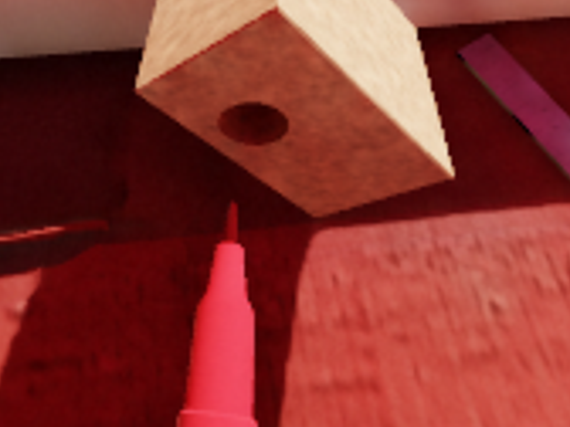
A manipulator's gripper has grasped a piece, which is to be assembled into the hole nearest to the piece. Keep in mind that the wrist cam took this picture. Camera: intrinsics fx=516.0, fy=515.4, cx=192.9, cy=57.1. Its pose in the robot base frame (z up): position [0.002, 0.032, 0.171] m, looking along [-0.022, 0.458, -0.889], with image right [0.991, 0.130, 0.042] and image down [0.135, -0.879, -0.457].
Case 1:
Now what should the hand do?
Swing the piece's tail end 5.2° closer to the camera, pivoting on its leading end. Shift the piece 3.1 mm right and 7.4 mm farther from the camera. Then slide it straight in.

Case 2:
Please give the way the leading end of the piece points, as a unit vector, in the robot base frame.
[-0.01, 0.98, -0.19]

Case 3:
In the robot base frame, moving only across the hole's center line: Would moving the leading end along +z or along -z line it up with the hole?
-z

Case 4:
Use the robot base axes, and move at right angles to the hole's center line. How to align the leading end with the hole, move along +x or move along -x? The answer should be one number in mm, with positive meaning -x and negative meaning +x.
-4.0

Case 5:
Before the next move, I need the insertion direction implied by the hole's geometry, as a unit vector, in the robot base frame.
[0.00, 0.96, -0.28]

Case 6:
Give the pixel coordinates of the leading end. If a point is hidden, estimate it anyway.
(232, 201)

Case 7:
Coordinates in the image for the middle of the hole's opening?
(253, 125)

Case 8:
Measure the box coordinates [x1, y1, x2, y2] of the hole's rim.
[217, 102, 289, 145]

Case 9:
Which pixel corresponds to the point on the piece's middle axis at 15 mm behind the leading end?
(226, 292)

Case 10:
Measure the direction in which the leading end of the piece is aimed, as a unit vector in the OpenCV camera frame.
[0.11, -0.78, 0.62]

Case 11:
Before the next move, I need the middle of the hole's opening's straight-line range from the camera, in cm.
11.2 cm

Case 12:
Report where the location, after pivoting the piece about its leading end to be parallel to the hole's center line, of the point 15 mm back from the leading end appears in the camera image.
(226, 289)

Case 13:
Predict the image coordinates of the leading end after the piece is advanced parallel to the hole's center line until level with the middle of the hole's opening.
(239, 102)

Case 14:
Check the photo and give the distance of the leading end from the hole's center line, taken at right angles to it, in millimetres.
8.0
